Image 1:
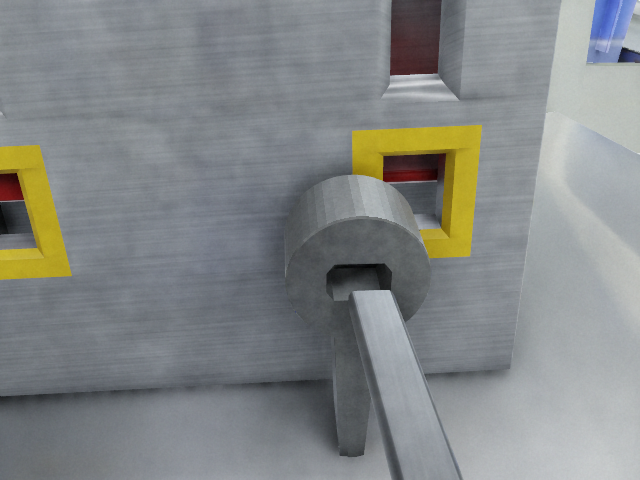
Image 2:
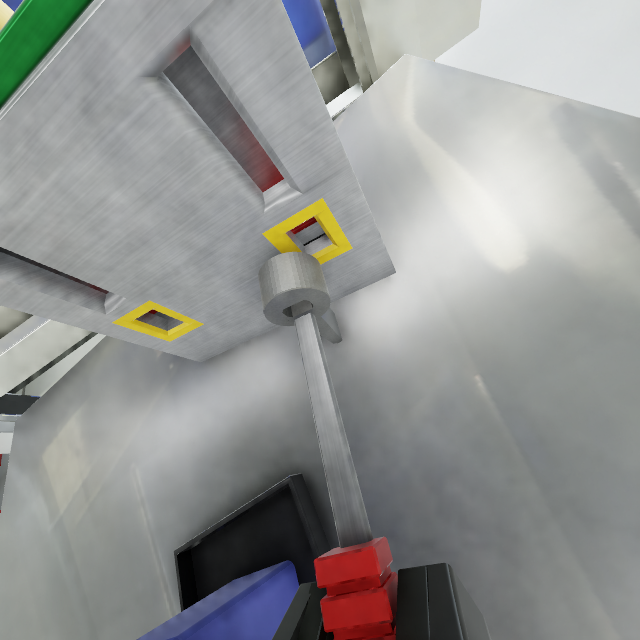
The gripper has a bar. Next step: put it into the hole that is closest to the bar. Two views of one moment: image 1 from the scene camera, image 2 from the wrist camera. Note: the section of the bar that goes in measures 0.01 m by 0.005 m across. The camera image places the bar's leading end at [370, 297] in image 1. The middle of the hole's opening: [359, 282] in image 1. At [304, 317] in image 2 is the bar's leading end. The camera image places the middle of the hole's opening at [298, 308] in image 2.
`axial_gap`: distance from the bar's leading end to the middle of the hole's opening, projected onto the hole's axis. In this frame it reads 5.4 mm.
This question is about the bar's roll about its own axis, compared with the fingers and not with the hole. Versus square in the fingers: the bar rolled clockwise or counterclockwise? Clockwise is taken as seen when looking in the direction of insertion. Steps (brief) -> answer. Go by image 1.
Across its leading end, its midline runs from [347, 298] to [392, 297]
Square in the fingers, that would run from [347, 302] to [392, 293]
So it's rolled about 11° clockwise
Final answer: clockwise
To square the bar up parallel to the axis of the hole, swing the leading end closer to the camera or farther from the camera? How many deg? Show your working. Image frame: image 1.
Leading end at [370, 297]
50 mm back along its center line: [420, 457]
If it were straight, that would be at [407, 478]
The difference has a component of 18.0 px closer to the camera
At about 4.39 px/mm, that's 18.0 / 4.39 = 4.1 mm
Its back end leans asin(4.1 / 50) = 5° that way, so its leading end points farther from the camera
Final answer: 5° closer
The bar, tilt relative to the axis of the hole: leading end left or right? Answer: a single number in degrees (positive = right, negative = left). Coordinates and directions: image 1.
-3
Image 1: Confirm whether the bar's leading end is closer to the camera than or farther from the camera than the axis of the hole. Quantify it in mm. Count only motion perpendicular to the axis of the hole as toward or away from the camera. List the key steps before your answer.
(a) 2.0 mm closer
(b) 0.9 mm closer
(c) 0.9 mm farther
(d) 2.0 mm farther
Image 1: leading end at [370, 297], hole at [359, 282]
Image 2: leading end at [304, 317], hole at [298, 308]
Let g be the gap along the axis, d the offset away from image 1's camera, and s the offset to the right in image 1
s ≈ 1.8 mm
In image 1 it looks 3.8 mm out along the axis: 0.56 g + 0.83 d - 0.01 s = 3.8
In image 2 it looks 4.5 mm out along the axis: 0.85 g + 0.44 d - 0.29 s = 4.5
Solving: g = 5.4 mm, d = 0.9 mm
Final answer: c
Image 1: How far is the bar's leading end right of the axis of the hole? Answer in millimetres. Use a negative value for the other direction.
1.8
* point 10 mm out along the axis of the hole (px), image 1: [363, 308]
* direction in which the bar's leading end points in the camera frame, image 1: [-0.09, -0.42, 0.90]
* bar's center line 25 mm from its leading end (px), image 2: [314, 363]
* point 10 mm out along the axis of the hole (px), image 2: [301, 326]
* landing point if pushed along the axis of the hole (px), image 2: [301, 307]
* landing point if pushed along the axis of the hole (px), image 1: [367, 283]
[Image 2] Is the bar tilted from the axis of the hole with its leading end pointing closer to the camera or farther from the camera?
farther
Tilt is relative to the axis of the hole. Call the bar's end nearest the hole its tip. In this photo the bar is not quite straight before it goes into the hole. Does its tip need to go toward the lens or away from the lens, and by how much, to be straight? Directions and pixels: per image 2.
Toward the lens, 6°
